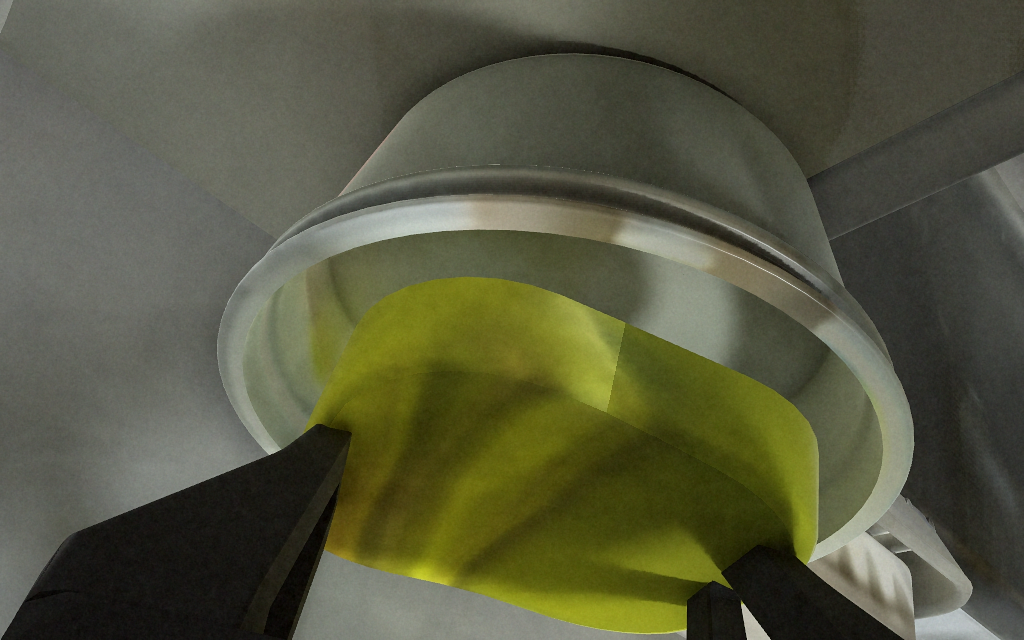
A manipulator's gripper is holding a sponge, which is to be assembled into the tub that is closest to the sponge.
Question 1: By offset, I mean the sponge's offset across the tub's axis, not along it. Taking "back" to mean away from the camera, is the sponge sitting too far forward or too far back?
too far forward

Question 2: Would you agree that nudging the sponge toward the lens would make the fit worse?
Yes

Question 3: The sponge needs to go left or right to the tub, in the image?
Right

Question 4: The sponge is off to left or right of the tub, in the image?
Left
